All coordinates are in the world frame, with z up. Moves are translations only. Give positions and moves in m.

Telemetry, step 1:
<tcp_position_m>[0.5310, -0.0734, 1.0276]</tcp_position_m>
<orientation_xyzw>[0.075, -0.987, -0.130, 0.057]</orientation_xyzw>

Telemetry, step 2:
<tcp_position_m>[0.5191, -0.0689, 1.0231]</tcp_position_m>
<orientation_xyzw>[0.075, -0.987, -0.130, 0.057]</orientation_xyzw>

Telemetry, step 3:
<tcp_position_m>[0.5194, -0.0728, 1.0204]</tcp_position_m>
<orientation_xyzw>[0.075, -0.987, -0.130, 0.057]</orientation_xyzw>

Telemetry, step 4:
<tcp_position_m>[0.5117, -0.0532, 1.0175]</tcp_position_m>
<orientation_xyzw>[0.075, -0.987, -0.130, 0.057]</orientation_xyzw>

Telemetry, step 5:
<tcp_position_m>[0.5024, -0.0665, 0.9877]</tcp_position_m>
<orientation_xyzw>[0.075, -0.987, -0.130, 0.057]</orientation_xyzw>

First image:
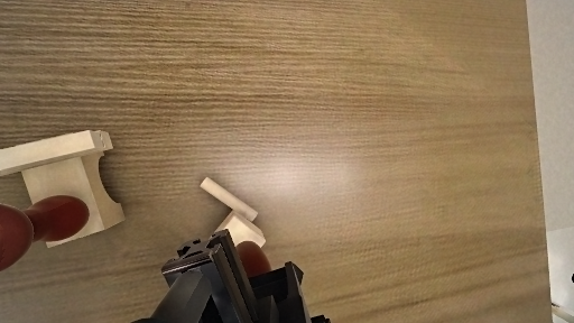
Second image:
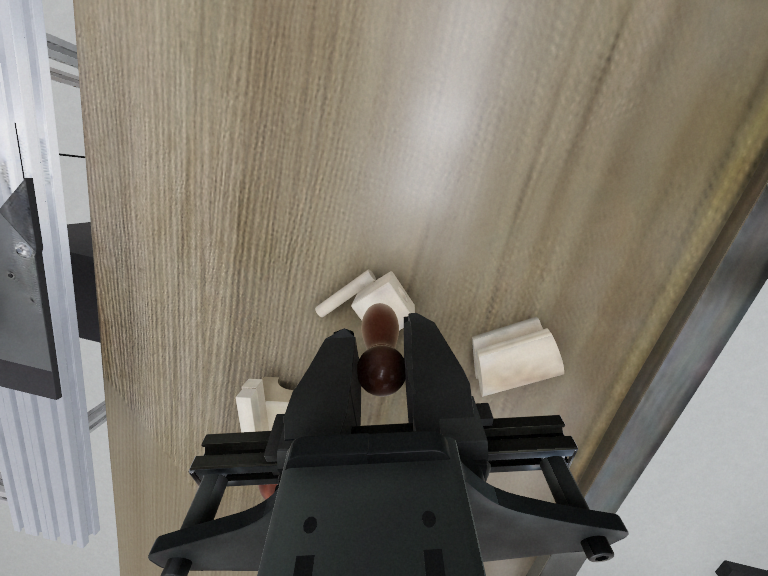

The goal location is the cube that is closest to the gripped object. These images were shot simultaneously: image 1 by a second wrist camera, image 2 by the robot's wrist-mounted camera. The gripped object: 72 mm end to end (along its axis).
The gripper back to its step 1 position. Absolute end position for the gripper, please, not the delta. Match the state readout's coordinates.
[0.5310, -0.0734, 1.0276]
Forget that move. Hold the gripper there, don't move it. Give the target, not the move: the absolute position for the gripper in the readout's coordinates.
[0.5024, -0.0665, 0.9877]
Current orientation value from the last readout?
[0.075, -0.987, -0.130, 0.057]
